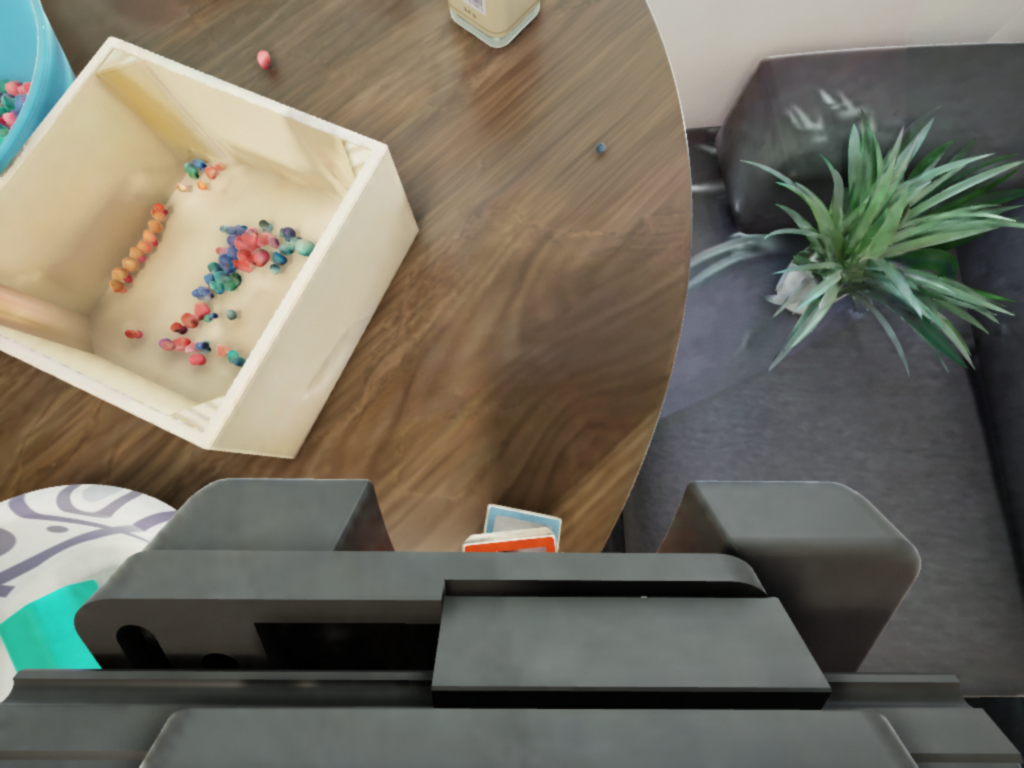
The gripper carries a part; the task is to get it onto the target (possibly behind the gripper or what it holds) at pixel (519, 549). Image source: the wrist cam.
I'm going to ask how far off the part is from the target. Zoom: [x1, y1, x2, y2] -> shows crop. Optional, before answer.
[380, 440, 590, 650]
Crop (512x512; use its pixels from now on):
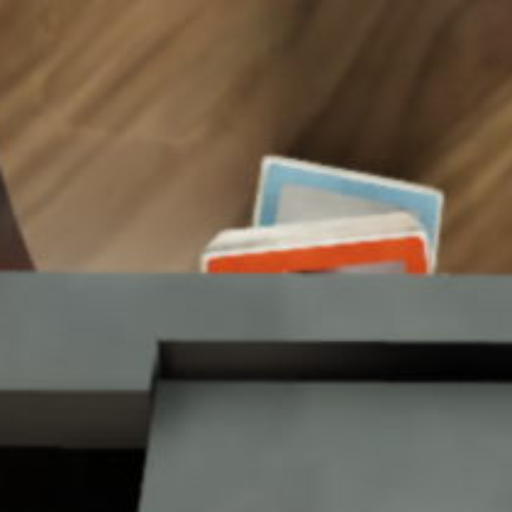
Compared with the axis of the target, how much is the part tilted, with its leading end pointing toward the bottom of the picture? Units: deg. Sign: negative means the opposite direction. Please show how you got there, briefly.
Leading end at [324, 324]
10 mm back along its center line: [325, 339]
If it were straight, that would be at [324, 337]
The difference has a component of 1.8 px toward the bottom of the picture
At about 7.56 px/mm, that's 1.8 / 7.56 = 0.2 mm
Its rear end leans asin(0.2 / 10) = 1° that way, so its leading end points toward the top of the picture
So: -1
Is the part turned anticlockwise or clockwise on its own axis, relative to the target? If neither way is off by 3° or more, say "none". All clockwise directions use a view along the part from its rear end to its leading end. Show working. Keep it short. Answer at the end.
Across its leading end, its midline runs from [226, 335] to [422, 313]
Matched to the target, that would run from [228, 306] to [421, 342]
So it's rolled about 16° anticlockwise
So: anticlockwise
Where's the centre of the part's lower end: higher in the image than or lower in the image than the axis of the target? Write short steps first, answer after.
Leading end at [324, 324], target at [340, 267]
Gap along the axis ≈ 7.0 mm
Pushed straight on, it lands at [324, 315]
Its miss has a component of 48.4 px toward the bottom of the picture
Scale that way ≈ 6.74 px/mm
Offset = 48.4 / 6.74 = 7.2 mm
So: lower
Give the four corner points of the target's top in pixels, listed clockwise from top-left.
[267, 161], [444, 193], [417, 377], [234, 342]
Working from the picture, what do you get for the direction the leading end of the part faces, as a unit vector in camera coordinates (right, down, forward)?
[0.00, 0.19, 0.98]
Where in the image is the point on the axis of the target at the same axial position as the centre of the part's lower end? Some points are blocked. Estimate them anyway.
[341, 273]
